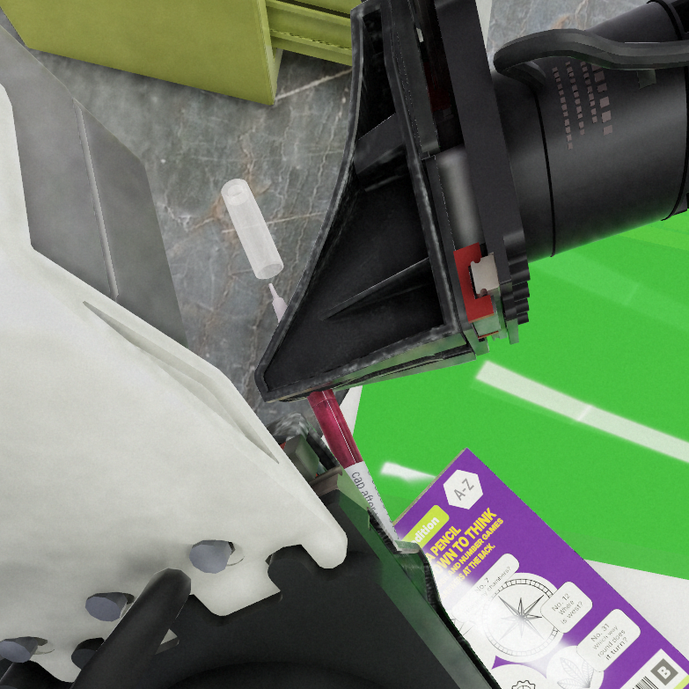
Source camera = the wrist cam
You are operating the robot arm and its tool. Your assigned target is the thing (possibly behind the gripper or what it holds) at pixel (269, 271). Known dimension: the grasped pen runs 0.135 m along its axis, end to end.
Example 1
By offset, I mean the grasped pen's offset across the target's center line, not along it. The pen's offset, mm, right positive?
-1.9 mm
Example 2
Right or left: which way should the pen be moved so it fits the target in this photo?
right
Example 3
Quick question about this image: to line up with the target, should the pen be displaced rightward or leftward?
It should be displaced rightward.
